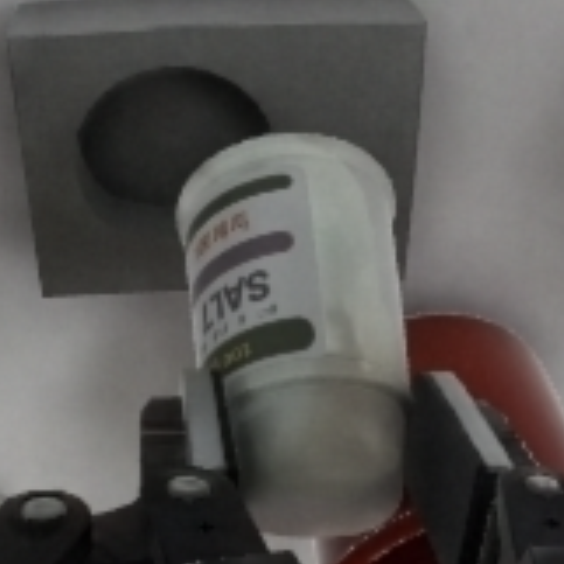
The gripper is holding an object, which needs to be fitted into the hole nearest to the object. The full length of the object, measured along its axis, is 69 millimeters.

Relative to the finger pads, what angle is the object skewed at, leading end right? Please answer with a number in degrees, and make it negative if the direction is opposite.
-0.9
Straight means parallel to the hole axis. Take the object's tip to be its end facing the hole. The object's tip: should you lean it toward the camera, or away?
away
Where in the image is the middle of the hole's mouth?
[175, 161]
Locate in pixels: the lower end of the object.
[285, 206]
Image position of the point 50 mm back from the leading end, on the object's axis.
[313, 424]
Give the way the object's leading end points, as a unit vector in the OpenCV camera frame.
[-0.02, -0.86, 0.52]
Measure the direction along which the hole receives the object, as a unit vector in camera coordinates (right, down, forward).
[0.00, -0.62, 0.78]
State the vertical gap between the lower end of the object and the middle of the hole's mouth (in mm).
23 mm
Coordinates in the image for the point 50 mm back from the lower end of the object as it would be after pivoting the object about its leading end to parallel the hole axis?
[320, 358]
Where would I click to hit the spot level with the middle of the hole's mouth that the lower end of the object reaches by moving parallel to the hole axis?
[272, 158]
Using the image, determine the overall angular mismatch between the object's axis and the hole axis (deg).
20.2 deg
